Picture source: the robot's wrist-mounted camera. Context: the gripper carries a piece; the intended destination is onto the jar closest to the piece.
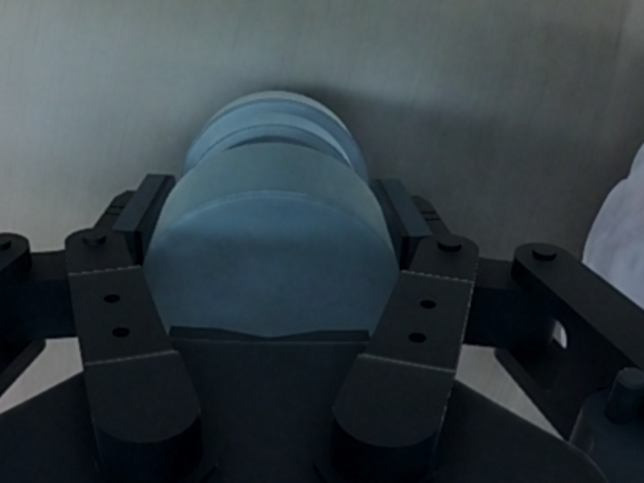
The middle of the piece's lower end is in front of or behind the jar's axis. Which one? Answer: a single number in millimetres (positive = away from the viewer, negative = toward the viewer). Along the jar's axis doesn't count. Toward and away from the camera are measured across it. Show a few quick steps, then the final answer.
Leading end at (271, 247), jar at (272, 213)
Gap along the axis ≈ 6.8 mm
Pushed straight on, it lands at (272, 237)
Its miss has a component of 23.5 px away from the viewer
Scale that way ≈ 3.89 px/mm
Offset = 23.5 / 3.89 = 6.0 mm
Answer: +6.0
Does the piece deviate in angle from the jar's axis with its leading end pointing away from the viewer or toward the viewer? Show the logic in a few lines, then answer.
If it were straight, the piece would be seen about 21° from end-on
It's seen about 33° from end-on
Its back end leans 33 - 21 = 12° away from the viewer, so its leading end points toward the viewer
Answer: Toward
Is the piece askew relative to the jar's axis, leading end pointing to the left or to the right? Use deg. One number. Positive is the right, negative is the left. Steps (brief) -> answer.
Leading end at (271, 247)
20 mm back along its center line: (270, 300)
If it were straight, that would be at (269, 282)
The difference has a component of 1.9 px to the right
At about 4.98 px/mm, that's 1.9 / 4.98 = 0.4 mm
Its back end leans asin(0.4 / 20) = 1° that way, so its leading end points to the left
Answer: -1
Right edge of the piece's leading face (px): (385, 250)
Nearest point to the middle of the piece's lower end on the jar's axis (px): (272, 222)
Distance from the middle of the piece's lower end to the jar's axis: 6.0 mm
